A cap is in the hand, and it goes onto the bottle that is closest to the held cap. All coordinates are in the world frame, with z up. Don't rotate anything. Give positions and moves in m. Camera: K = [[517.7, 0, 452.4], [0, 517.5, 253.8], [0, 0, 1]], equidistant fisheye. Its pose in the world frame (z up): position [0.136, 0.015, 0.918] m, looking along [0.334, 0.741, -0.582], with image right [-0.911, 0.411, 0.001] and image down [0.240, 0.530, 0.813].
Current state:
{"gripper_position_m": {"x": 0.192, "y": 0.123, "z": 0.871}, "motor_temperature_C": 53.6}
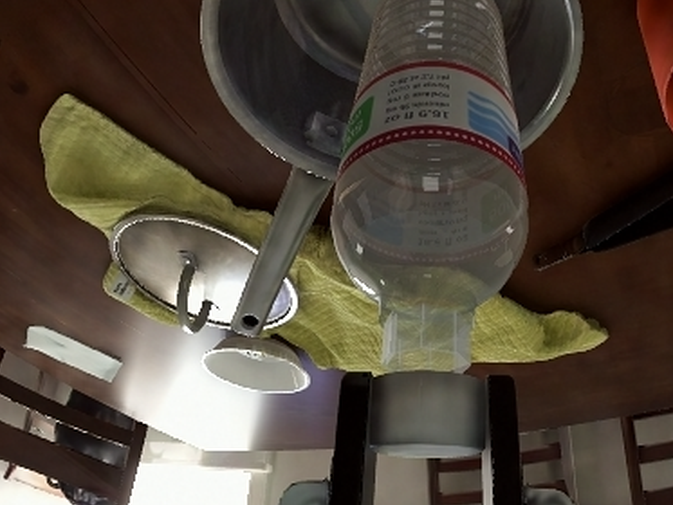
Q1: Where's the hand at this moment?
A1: {"x": 0.192, "y": 0.123, "z": 0.871}
